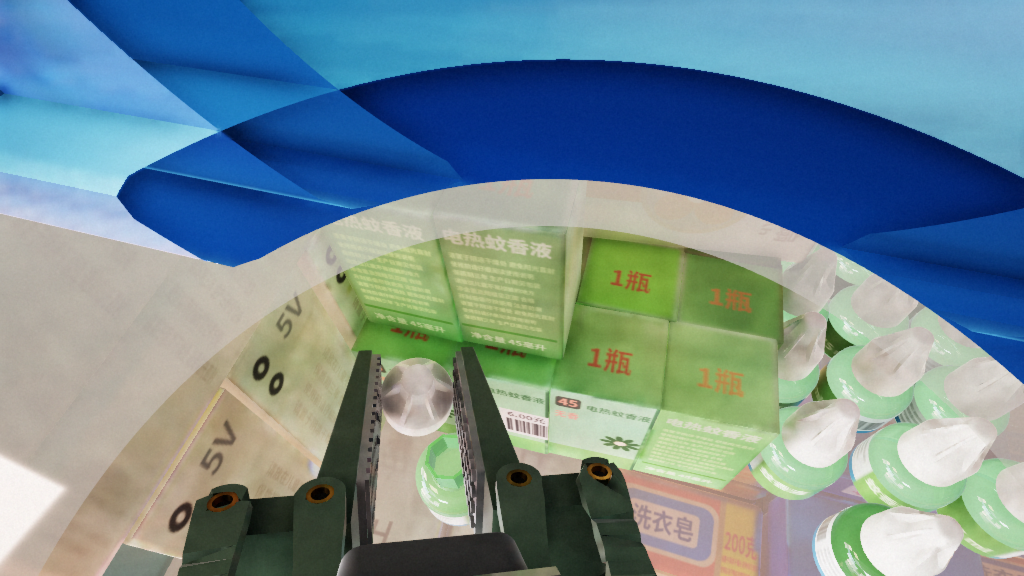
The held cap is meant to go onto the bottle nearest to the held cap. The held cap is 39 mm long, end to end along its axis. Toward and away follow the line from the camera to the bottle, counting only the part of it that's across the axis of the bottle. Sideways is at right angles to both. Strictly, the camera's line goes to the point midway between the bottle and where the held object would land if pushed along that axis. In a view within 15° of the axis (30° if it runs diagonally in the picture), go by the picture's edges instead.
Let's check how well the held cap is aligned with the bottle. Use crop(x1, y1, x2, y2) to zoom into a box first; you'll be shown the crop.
crop(330, 320, 560, 550)
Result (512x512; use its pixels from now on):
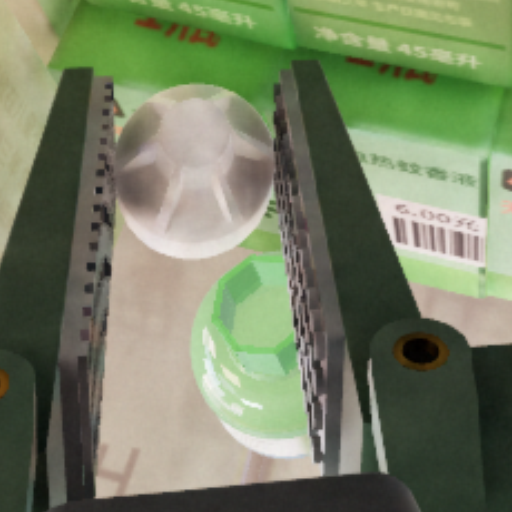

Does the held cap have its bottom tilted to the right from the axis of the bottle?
no

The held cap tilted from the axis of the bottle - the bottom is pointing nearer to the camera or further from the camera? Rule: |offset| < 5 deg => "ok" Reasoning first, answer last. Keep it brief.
If it were straight, the held cap would be seen about 26° from end-on
It's seen about 10° from end-on
Its back end leans 26 - 10 = 16° nearer to the camera, so its bottom points further from the camera
Answer: further

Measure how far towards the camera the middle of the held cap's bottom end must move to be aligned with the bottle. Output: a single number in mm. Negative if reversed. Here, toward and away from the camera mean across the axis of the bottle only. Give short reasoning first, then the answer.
Bottom at (195, 179), bottle at (263, 303)
Gap along the axis ≈ 50.1 mm
Pushed straight on, it lands at (240, 273)
Its miss has a component of 37.4 px further from the camera
Scale that way ≈ 4.63 px/mm
Offset = 37.4 / 4.63 = 8.1 mm
Answer: +8.1
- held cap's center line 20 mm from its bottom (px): (194, 156)
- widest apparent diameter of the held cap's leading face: 159 px
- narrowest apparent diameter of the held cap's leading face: 153 px
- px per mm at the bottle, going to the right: 5.0
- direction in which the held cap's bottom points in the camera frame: [-0.16, 0.37, 0.92]
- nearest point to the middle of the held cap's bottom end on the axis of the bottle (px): (221, 214)
